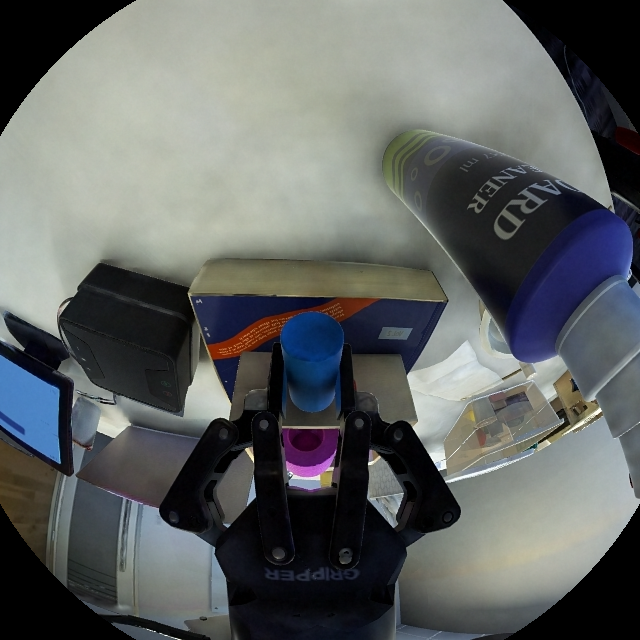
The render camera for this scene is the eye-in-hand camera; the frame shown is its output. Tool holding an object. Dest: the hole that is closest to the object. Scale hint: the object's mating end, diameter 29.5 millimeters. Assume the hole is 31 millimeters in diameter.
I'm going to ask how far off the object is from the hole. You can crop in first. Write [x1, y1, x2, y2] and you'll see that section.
[180, 250, 410, 480]
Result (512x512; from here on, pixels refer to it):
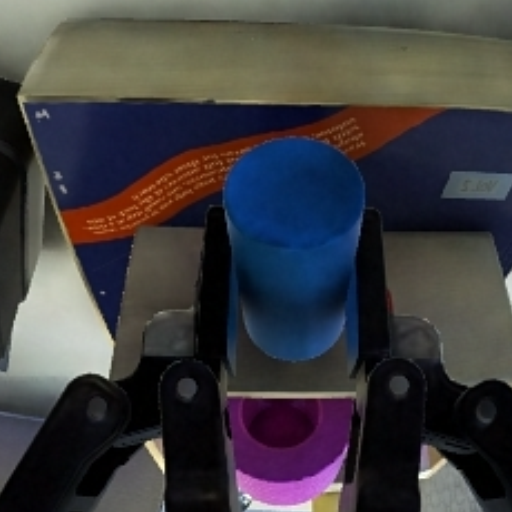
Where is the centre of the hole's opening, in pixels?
[280, 411]
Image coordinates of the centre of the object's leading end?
[294, 315]
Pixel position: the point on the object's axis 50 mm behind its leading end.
[293, 215]
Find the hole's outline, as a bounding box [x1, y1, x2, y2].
[241, 376, 319, 448]
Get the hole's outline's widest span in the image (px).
78 px
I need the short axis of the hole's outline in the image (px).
71 px
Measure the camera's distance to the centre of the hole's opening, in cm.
23.2 cm
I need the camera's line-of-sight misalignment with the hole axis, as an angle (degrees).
19°
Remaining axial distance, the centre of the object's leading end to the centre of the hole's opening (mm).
Unclear from this far: probably 61 to 86 mm. A closer look would settle it.
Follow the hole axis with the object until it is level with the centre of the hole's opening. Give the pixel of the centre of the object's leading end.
[293, 400]
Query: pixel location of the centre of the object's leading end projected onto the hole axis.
[276, 329]
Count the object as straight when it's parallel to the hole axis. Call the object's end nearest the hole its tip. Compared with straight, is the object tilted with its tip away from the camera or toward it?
It's tilted with its tip away from the camera.
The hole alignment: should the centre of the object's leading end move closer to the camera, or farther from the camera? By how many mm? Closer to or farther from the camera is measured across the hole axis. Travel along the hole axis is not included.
Closer, 4.8 mm
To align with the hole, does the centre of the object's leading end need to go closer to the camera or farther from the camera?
Closer
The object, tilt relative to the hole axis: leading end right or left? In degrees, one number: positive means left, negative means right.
-1
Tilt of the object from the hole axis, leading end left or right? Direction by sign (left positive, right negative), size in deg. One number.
-1
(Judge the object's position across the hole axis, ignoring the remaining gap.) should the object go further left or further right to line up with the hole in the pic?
further left
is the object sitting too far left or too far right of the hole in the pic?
too far right
